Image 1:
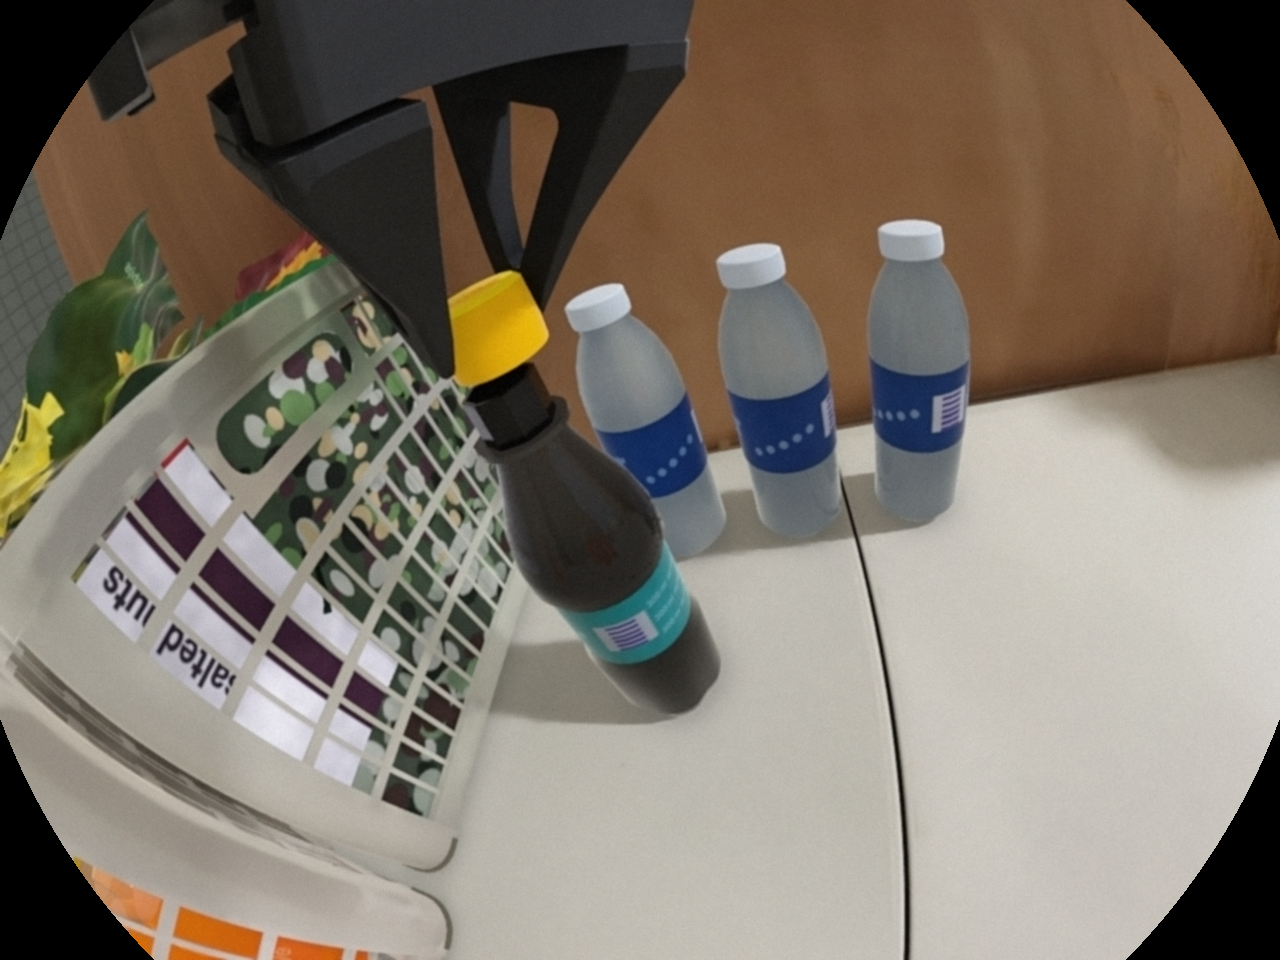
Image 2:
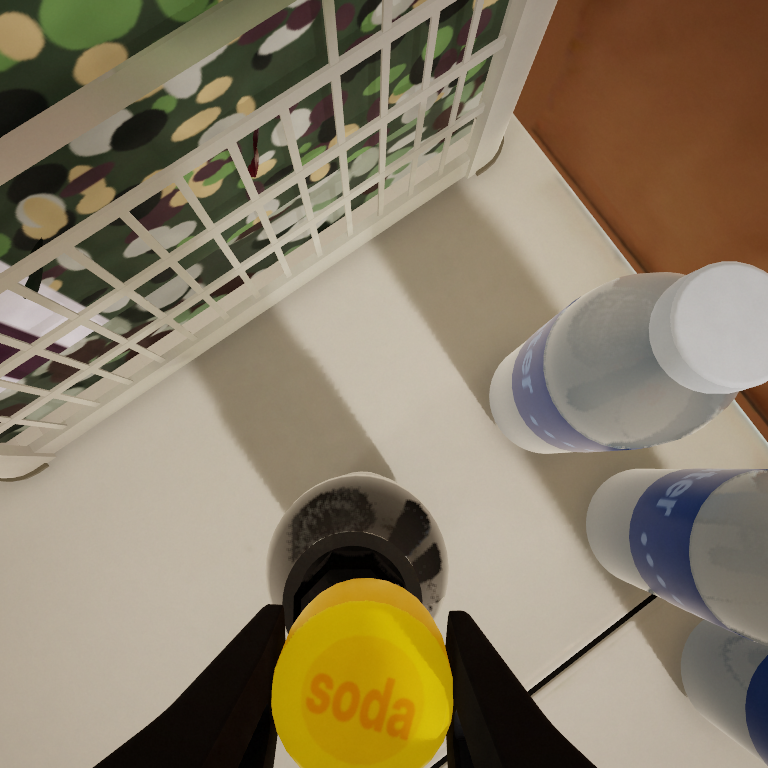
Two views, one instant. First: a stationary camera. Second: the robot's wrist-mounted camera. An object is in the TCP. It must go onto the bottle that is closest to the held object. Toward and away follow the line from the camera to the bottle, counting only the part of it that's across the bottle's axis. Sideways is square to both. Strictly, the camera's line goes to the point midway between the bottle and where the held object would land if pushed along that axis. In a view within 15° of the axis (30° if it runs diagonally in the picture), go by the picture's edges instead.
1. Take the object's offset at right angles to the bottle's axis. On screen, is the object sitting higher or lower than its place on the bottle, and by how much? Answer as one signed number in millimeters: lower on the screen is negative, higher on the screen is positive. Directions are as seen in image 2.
-4.7 mm

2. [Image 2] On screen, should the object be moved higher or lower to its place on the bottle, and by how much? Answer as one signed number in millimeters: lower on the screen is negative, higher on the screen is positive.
+4.7 mm

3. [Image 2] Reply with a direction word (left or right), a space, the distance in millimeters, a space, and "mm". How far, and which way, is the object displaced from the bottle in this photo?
right 3.0 mm
